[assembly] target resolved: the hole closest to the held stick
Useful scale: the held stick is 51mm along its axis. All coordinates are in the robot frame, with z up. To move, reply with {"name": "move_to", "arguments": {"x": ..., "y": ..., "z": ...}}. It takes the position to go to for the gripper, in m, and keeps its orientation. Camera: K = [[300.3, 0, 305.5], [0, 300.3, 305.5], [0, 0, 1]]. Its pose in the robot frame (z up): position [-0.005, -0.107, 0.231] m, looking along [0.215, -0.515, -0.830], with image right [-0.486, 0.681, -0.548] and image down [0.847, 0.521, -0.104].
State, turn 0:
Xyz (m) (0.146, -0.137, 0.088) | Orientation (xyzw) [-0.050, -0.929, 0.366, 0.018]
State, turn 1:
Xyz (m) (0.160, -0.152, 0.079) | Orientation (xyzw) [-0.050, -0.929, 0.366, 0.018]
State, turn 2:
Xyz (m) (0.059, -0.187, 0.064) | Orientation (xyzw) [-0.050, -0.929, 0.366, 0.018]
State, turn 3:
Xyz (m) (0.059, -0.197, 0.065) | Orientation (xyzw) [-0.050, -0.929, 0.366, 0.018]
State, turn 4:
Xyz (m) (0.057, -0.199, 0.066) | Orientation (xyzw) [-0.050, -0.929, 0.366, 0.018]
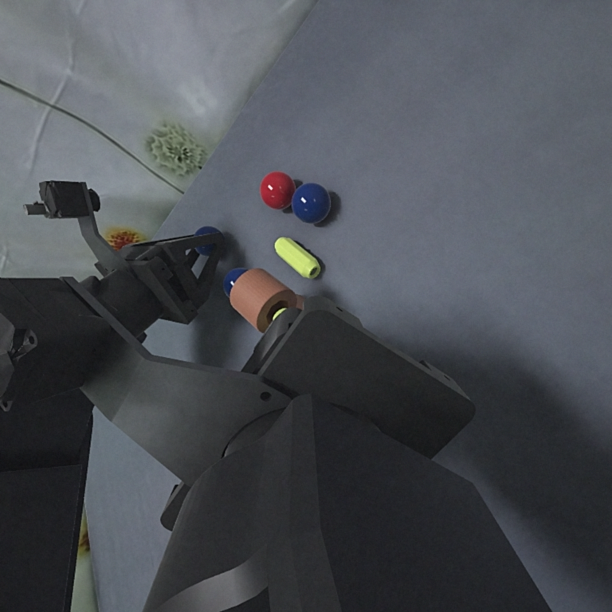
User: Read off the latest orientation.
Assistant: [-0.050, -0.929, 0.366, 0.018]
